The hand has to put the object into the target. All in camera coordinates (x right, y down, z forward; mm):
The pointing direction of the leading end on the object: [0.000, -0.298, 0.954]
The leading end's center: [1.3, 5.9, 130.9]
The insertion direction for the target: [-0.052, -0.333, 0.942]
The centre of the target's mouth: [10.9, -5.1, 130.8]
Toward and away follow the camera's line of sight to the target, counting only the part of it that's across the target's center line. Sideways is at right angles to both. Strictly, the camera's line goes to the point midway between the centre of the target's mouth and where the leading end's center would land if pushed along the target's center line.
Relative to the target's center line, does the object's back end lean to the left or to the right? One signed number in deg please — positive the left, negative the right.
2

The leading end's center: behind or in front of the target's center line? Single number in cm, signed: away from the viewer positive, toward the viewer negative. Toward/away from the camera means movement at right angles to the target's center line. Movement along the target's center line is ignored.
0.7

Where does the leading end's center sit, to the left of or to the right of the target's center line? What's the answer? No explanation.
Left

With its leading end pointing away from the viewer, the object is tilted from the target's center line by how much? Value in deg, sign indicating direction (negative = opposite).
3
